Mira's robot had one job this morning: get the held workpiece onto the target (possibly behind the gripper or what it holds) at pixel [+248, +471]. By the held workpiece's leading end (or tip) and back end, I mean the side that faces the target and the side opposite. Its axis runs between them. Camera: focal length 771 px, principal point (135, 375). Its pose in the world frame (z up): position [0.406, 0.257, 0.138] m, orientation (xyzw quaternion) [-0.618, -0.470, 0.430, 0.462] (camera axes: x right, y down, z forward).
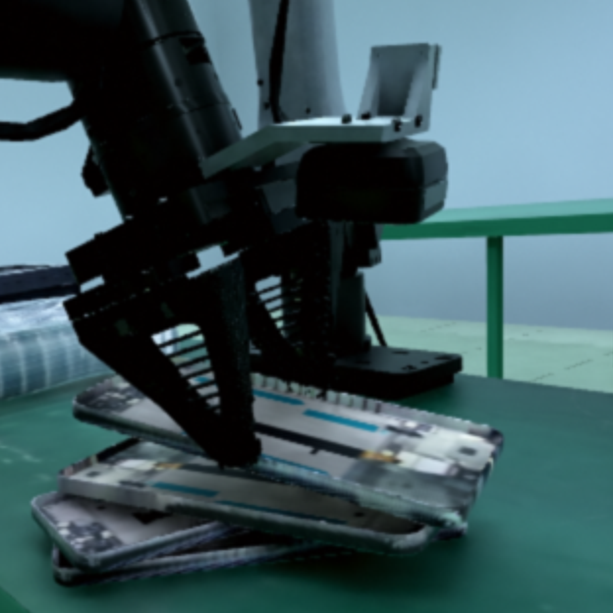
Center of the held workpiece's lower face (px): (274, 432)
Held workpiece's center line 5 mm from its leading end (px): (275, 421)
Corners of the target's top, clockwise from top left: (47, 475), (145, 429), (477, 466), (416, 540)
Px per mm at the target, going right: 2.3
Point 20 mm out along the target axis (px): (245, 426)
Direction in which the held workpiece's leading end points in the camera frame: [0.01, 0.93, 0.37]
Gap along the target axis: 18 mm
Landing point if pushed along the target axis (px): (277, 471)
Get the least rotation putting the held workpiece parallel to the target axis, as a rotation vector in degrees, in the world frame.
[3, -11, 0]
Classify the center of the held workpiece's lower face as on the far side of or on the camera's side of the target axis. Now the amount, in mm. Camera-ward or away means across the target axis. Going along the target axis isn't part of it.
Hard to tell from this view: probably between 8 mm to the camera's side and 3 mm to the far side. I'd look again from closer, or from another side.
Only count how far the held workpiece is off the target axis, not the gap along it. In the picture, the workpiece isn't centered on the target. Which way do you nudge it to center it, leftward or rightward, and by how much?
Leftward, 12 mm
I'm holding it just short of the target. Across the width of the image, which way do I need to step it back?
To the left.
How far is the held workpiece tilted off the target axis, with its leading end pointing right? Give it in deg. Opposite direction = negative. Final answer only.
-6
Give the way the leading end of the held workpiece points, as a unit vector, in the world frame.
[-0.19, -0.05, -0.98]
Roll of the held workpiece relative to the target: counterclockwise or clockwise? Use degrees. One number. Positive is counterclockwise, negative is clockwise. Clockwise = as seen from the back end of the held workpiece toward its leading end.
2
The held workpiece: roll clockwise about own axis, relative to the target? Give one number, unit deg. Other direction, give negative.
-2
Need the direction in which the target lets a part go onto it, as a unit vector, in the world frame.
[0.00, 0.00, -1.00]
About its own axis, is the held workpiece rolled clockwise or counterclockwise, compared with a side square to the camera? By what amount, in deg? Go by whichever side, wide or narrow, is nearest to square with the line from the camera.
Clockwise, 23 degrees
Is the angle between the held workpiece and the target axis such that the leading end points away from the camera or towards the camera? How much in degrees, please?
Away, 9 degrees
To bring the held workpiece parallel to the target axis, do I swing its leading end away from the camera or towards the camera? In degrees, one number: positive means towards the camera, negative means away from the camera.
9
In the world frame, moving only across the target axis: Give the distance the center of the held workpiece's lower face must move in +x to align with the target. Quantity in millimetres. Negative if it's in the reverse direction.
-6
